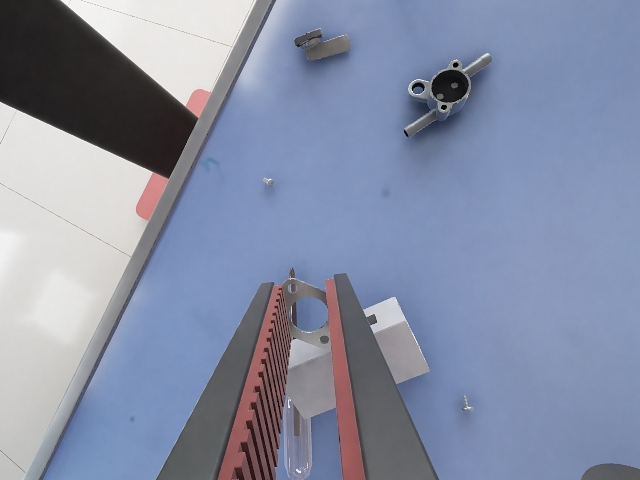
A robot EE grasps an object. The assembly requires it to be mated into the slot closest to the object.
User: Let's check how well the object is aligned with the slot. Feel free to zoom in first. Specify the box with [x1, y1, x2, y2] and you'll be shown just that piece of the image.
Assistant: [230, 260, 410, 440]
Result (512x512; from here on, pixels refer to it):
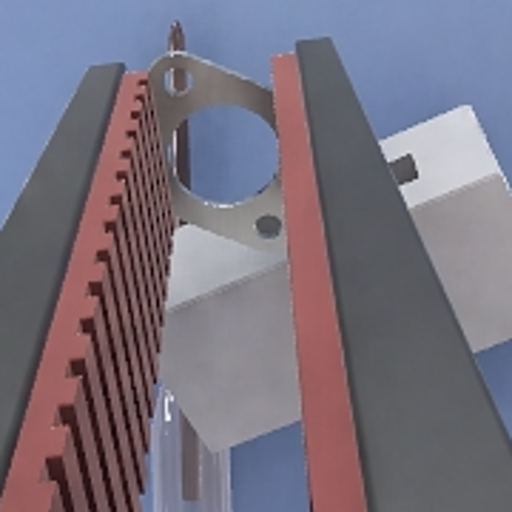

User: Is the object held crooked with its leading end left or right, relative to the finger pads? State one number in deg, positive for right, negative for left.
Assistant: 22

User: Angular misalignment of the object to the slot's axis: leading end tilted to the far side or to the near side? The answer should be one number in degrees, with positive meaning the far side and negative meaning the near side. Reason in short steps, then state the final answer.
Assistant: If it were straight, the object would be seen about 55° from end-on
It's seen about 59° from end-on
Its tail end leans 59 - 55 = 4° to the far side, so its leading end points to the near side
=> -4

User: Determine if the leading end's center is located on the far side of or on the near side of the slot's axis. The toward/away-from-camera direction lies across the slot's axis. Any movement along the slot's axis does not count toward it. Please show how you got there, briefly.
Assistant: Leading end at (281, 246), slot at (329, 201)
Gap along the axis ≈ 2.9 mm
Pushed straight in, it lands at (291, 263)
Its miss has a component of 32.6 px to the near side
Scale that way ≈ 4.5 px/mm
Offset = 32.6 / 4.5 = 7.2 mm
=> near side

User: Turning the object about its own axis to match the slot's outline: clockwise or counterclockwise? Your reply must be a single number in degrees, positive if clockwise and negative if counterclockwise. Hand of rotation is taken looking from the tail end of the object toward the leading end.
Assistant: 2

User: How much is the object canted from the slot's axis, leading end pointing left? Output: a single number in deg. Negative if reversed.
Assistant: -1

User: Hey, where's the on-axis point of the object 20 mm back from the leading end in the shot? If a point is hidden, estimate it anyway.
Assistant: (204, 123)

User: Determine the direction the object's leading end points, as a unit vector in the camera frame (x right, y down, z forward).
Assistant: [0.48, 0.84, 0.25]

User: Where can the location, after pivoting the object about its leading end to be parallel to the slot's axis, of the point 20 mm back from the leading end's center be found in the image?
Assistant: (209, 125)

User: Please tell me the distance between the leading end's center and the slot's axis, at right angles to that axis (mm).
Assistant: 11.1
